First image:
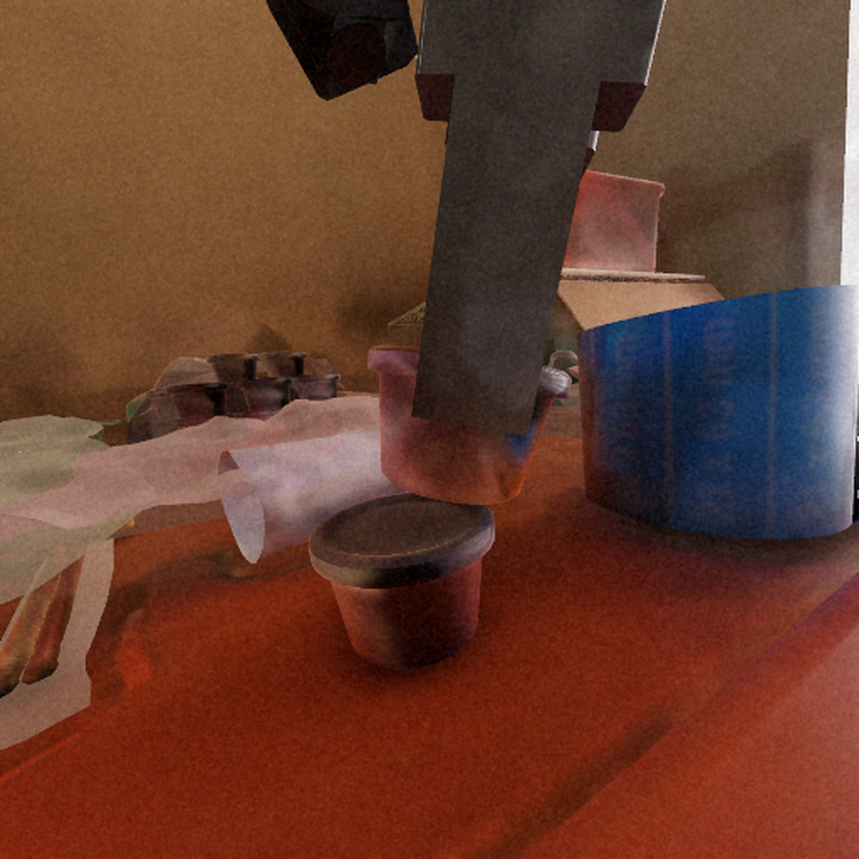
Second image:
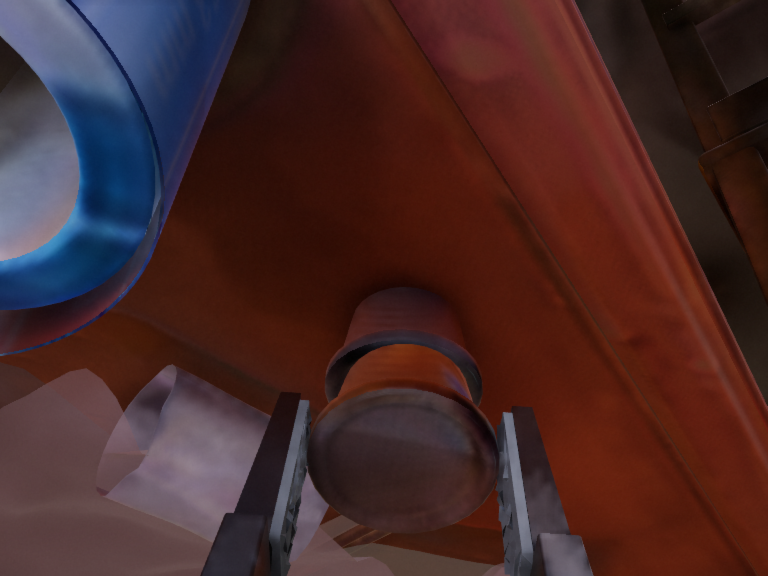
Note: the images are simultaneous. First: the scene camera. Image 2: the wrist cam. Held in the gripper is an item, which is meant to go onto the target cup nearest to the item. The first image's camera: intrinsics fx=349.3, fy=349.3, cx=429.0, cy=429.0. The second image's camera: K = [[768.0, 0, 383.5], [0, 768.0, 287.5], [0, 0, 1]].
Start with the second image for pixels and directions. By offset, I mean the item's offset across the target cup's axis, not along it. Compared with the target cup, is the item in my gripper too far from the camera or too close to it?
It's too close to the camera.
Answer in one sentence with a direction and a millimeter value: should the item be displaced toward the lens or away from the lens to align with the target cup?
It should be displaced 11.6 mm away from the lens.
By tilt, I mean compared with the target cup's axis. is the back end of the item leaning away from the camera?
no
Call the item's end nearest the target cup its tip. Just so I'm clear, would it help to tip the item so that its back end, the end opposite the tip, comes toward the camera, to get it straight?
No
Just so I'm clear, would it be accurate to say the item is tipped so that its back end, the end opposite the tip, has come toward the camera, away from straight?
Yes
